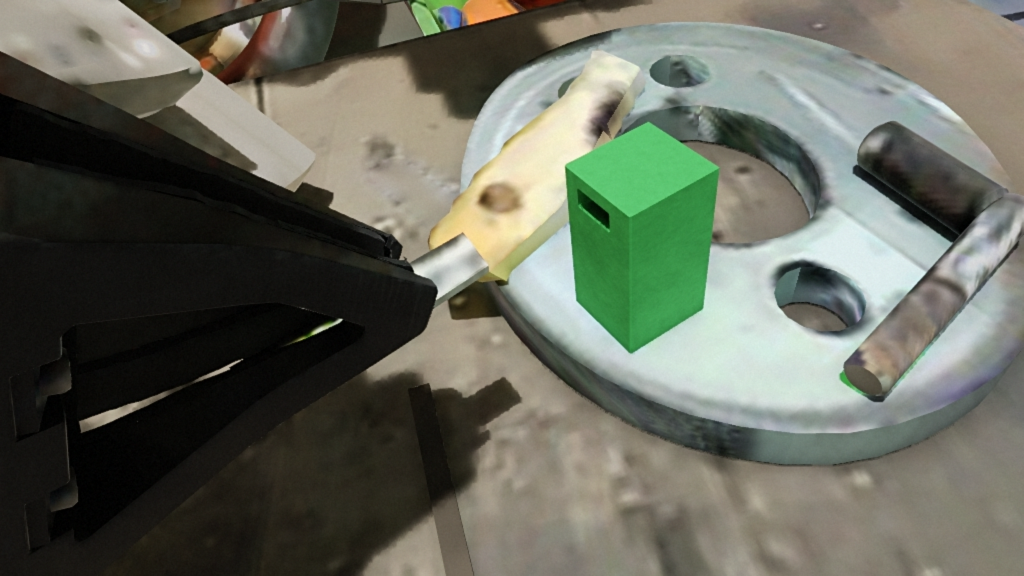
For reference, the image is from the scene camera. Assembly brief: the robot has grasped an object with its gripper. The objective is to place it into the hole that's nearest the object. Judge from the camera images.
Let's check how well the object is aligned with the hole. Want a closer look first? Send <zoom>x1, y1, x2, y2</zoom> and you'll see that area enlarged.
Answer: <zoom>400, 130, 640, 370</zoom>
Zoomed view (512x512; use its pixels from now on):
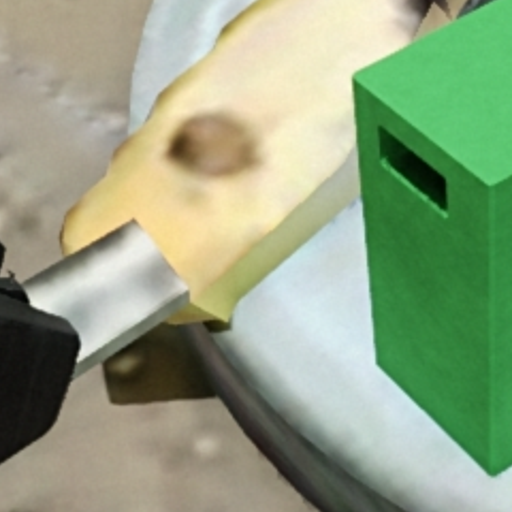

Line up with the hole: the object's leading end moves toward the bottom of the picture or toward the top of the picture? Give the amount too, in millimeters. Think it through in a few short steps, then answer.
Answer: Leading end at (162, 259), hole at (412, 171)
Gap along the axis ≈ 30.3 mm
Pushed straight in, it lands at (413, 127)
Its miss has a component of 38.1 px toward the top of the picture
Scale that way ≈ 9.57 px/mm
Offset = 38.1 / 9.57 = 4.0 mm
So: down, 4.0 mm

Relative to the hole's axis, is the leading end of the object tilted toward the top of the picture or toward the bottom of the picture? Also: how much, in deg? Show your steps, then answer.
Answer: Leading end at (162, 259)
10 mm back along its center line: (75, 313)
If it were straight, that would be at (73, 306)
The difference has a component of 7.1 px toward the bottom of the picture
At about 10.5 px/mm, that's 7.1 / 10.5 = 0.7 mm
Its tail end leans asin(0.7 / 10) = 4° that way, so its leading end points toward the top of the picture
So: up, 4°

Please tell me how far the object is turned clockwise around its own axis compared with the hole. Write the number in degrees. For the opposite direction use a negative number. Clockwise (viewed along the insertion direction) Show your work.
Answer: Across its leading end, its midline runs from (136, 224) to (190, 295)
Matched to the hole, that would run from (139, 233) to (187, 286)
So it's rolled about 20° clockwise
So: +20

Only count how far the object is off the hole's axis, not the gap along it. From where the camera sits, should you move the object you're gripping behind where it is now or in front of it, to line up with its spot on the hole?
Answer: Behind

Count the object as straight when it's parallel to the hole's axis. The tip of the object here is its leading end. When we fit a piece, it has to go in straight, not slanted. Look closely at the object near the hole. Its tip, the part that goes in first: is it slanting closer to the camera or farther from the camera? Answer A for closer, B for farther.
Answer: A

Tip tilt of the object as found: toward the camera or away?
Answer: As found, the tip is tilted 4° toward the camera.

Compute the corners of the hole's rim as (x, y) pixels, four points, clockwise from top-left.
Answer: (377, 122), (446, 178), (447, 220), (380, 163)

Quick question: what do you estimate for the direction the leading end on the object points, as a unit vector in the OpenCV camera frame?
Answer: [0.82, -0.53, 0.21]
